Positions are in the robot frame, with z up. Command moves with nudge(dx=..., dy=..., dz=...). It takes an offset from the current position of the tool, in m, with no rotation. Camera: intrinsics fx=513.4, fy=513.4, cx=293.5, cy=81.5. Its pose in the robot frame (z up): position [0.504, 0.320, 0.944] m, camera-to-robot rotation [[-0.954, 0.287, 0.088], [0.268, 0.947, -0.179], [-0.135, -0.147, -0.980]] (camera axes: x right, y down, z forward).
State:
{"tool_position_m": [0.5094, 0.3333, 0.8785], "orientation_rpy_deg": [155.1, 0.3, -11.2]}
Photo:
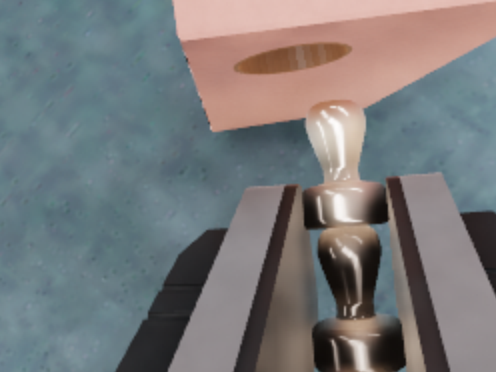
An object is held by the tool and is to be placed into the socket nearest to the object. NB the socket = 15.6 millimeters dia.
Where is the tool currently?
[0.5094, 0.3333, 0.8785]
